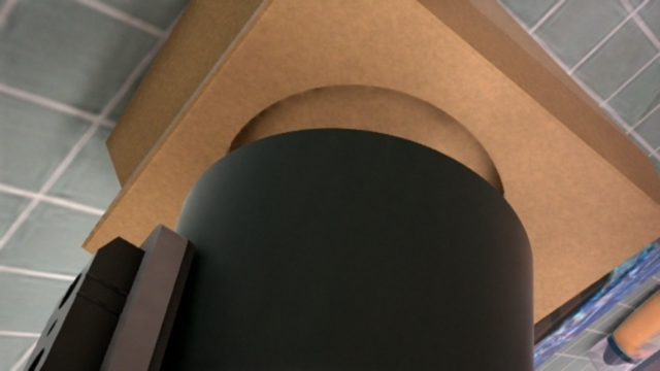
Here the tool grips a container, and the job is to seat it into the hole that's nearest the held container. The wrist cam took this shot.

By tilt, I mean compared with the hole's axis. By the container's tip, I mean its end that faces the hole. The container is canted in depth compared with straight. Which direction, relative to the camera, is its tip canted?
Toward the camera
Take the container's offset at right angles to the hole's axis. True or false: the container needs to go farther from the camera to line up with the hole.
True
